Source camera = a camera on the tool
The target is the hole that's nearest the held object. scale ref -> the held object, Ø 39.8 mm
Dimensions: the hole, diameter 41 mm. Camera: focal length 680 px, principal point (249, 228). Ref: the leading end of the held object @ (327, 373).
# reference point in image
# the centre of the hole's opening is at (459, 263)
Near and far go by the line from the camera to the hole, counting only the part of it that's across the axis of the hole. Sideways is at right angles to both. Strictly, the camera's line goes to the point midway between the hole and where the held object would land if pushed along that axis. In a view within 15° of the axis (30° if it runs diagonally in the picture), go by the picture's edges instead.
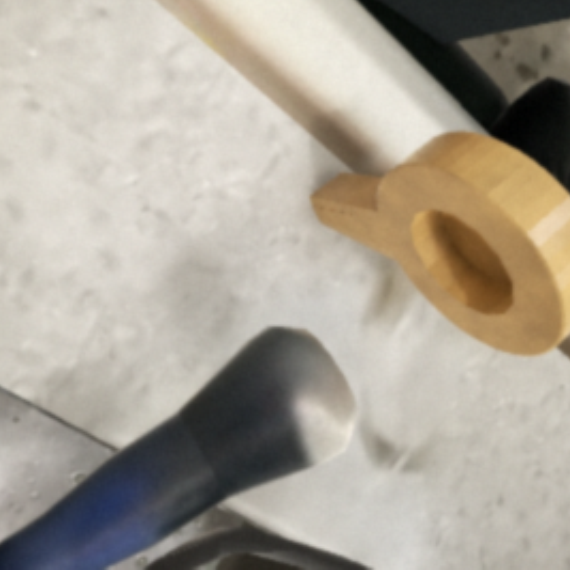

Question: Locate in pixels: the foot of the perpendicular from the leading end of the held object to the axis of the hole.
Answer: (323, 377)

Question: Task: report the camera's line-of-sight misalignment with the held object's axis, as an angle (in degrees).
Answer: 76 degrees

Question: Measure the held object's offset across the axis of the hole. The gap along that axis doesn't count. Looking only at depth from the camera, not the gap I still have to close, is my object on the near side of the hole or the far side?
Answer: It's on the near side.

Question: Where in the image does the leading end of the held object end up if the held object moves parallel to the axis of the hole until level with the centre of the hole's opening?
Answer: (466, 256)

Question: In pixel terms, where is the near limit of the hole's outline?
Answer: (486, 240)

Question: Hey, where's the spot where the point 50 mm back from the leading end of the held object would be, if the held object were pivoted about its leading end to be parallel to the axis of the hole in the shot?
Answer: (184, 492)

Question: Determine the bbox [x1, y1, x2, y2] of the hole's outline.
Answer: [411, 209, 512, 315]

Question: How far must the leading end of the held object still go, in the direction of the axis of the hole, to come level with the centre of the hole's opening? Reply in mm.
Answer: 58 mm

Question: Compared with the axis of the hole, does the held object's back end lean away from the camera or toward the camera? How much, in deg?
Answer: Away, 1 degree

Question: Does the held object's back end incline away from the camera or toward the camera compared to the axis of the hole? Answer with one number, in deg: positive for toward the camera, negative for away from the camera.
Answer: -1

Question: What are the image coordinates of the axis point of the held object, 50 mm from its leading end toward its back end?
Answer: (172, 472)

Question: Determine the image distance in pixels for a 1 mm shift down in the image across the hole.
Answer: 3.3

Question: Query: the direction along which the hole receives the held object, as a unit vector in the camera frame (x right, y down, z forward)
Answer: [0.77, -0.56, 0.30]

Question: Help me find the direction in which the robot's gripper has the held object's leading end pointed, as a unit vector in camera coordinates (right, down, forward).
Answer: [0.85, -0.47, 0.25]

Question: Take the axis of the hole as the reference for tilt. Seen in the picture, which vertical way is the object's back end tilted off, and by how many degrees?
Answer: Up, 7°

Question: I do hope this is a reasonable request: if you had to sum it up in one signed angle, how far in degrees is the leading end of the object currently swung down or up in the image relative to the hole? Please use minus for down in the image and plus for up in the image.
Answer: -7°

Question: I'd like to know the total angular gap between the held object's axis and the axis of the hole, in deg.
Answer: 7 degrees
